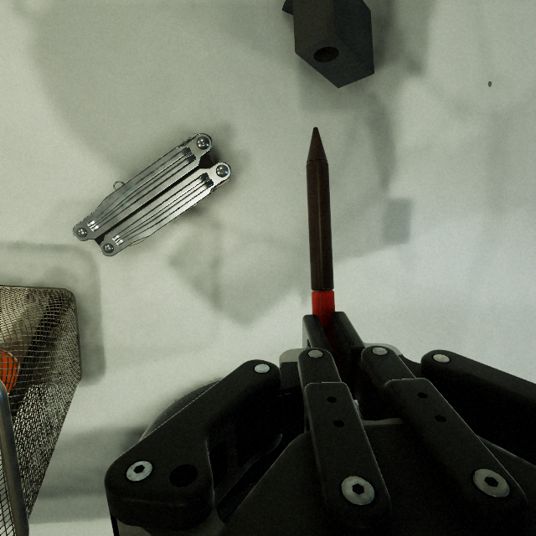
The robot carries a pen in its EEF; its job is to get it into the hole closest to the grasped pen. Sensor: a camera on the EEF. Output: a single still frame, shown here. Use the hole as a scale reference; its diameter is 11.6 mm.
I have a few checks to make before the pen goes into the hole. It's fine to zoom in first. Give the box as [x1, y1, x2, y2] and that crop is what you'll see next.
[220, 30, 410, 220]
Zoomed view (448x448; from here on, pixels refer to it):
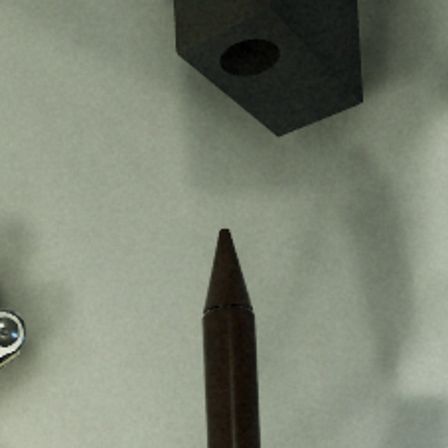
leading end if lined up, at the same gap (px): (258, 227)
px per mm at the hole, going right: 5.2
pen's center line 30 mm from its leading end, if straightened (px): (232, 382)
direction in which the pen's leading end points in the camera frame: [-0.04, -1.00, 0.02]
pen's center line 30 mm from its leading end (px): (231, 383)
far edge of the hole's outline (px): (250, 75)
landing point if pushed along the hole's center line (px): (215, 60)
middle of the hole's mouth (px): (249, 58)

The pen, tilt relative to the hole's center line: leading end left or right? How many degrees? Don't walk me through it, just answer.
0°

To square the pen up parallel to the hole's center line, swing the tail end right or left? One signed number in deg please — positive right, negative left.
0
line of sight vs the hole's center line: 58°
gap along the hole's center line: 33.9 mm

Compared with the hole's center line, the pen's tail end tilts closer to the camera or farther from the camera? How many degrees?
farther, 1°
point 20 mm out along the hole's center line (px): (255, 157)
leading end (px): (224, 230)
